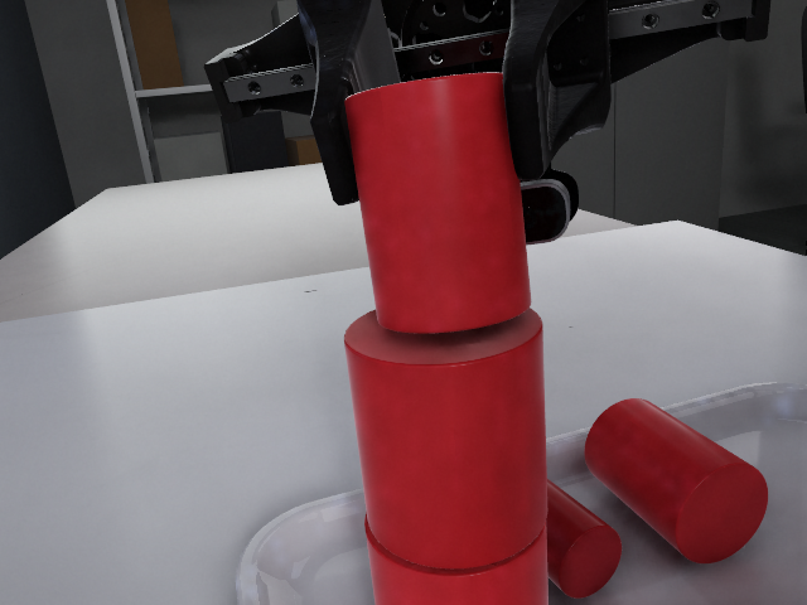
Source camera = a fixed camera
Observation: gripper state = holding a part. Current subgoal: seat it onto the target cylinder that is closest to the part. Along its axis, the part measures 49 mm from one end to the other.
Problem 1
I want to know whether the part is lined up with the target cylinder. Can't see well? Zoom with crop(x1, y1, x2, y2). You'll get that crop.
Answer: crop(220, 30, 610, 420)
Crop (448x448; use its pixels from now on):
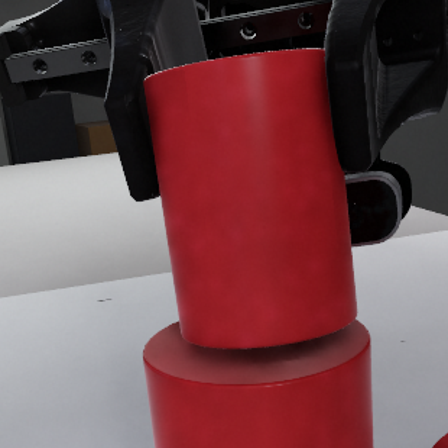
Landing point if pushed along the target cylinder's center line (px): (269, 335)
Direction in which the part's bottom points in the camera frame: [0.14, 0.97, 0.22]
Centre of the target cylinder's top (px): (255, 338)
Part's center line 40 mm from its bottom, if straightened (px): (253, 115)
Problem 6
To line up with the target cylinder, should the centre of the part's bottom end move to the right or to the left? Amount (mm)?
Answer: Left, 3 mm
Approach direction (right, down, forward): [0.09, 0.95, 0.31]
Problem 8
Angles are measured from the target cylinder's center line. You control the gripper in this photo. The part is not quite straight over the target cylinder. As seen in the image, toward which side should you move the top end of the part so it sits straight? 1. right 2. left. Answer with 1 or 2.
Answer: 1
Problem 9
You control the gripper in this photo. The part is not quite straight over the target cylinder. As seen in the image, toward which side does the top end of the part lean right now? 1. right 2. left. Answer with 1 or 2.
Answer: 2
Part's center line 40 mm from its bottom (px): (243, 116)
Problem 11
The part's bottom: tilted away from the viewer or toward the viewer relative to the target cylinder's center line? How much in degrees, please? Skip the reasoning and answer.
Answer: Toward, 5 degrees
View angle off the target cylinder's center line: 70 degrees
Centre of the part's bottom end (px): (268, 323)
